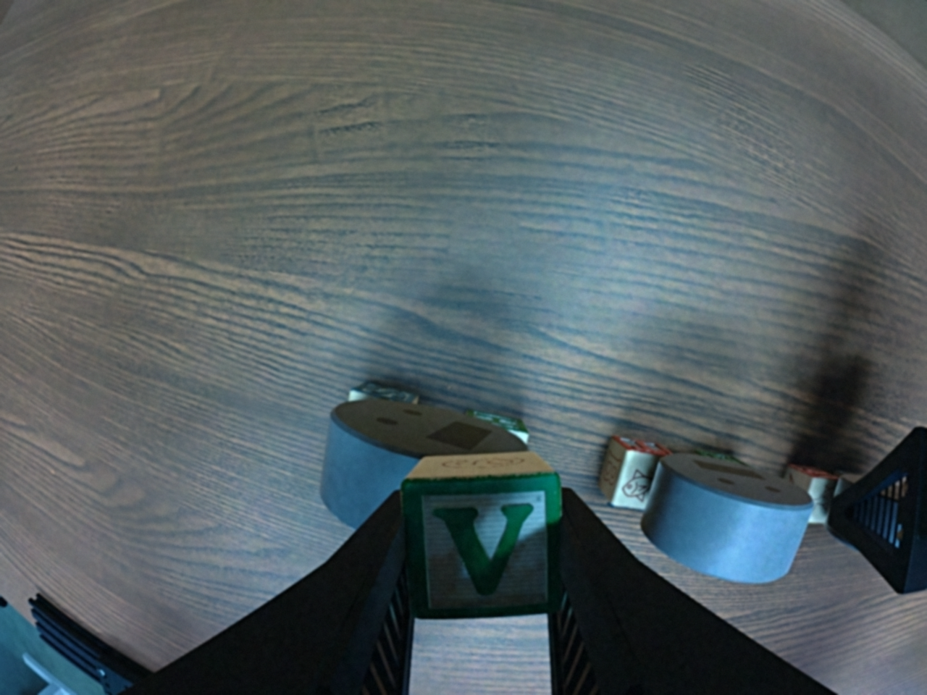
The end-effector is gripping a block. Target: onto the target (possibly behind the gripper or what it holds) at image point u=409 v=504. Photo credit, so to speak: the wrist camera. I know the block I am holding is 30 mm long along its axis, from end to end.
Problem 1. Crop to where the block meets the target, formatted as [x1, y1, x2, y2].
[280, 335, 640, 695]
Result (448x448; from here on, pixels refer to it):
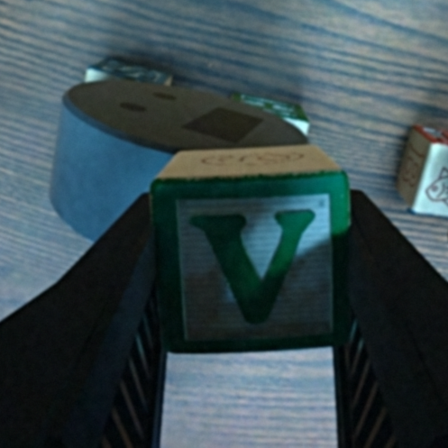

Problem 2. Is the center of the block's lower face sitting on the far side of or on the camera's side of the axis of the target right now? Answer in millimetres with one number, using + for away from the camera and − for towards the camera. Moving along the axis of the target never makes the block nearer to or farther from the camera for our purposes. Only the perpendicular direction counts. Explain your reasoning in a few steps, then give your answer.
Leading end at (250, 219), target at (160, 211)
Gap along the axis ≈ 19.8 mm
Pushed straight on, it lands at (249, 185)
Its miss has a component of 41.8 px towards the camera
Scale that way ≈ 3.83 px/mm
Offset = 41.8 / 3.83 = 10.9 mm
=> -10.9

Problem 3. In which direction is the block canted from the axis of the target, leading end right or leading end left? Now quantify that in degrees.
2° right

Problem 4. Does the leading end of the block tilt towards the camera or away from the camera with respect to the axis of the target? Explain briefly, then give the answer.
Leading end at (250, 219)
30 mm back along its center line: (253, 270)
If it were straight, that would be at (253, 297)
The difference has a component of 25.9 px towards the camera
At about 5.63 px/mm, that's 25.9 / 5.63 = 4.6 mm
Its back end leans asin(4.6 / 30) = 9° that way, so its leading end points away from the camera
=> away

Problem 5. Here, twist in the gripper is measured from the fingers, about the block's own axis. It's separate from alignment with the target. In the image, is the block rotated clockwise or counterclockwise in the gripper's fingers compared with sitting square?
counterclockwise

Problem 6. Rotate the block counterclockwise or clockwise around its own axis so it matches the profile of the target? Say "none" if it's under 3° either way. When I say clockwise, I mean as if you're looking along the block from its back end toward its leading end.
clockwise

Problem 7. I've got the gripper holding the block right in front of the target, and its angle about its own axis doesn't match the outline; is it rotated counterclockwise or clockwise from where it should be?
It's rotated 15° counterclockwise from where it should be.

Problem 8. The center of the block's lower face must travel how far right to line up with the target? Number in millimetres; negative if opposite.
-19.7

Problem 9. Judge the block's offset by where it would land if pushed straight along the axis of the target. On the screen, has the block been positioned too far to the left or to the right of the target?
It has been positioned too far to the right.
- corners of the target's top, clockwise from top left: (136, 141), (208, 158), (183, 274), (116, 258)
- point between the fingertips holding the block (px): (251, 218)
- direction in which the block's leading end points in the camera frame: [0.03, 0.11, 0.99]
